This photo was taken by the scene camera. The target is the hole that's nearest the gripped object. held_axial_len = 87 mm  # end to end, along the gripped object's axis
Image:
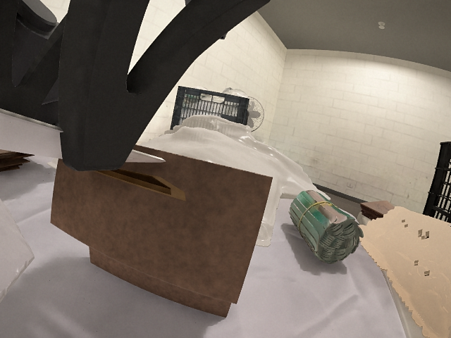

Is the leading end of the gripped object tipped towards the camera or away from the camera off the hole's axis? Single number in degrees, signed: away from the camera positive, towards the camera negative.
1
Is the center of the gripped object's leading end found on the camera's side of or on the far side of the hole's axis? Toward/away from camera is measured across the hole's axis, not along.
Camera's side
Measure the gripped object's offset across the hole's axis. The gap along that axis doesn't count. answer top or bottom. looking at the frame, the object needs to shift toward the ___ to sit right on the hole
bottom
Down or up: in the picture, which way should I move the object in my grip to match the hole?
down
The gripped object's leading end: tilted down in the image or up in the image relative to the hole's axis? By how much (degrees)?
1° down
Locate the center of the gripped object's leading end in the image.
(120, 161)
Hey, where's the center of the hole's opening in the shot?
(121, 173)
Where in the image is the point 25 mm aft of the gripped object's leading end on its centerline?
(76, 152)
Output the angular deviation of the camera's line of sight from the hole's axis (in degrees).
35
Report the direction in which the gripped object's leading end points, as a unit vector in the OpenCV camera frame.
[0.10, 0.07, 0.99]
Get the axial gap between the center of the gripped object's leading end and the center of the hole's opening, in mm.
3
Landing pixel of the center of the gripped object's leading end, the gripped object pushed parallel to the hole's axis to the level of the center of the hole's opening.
(125, 161)
